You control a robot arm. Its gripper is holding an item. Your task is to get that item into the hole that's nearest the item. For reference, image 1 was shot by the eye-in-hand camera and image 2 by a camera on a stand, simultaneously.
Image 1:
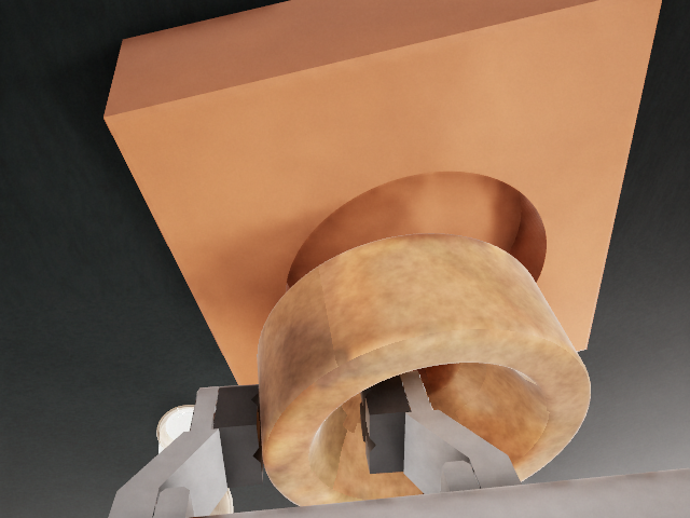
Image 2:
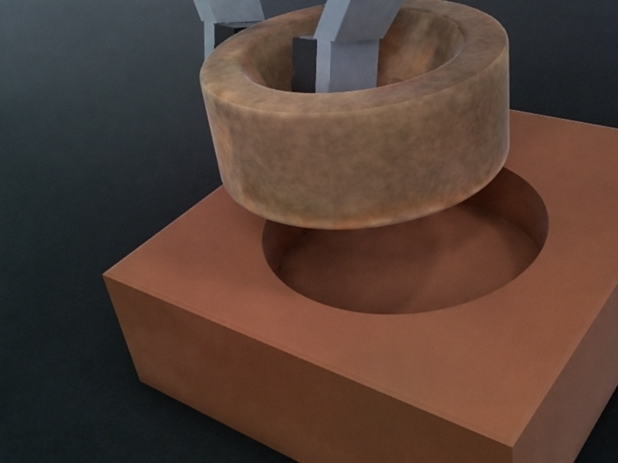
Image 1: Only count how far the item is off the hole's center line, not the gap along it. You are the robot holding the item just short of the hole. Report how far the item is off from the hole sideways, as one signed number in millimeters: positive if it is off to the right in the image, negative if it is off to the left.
-10.5 mm
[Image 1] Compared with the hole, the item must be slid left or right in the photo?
Right
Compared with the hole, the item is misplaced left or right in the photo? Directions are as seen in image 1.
Left
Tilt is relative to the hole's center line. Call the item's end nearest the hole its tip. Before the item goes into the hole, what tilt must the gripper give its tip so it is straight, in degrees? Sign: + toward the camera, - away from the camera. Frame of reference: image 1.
+2°
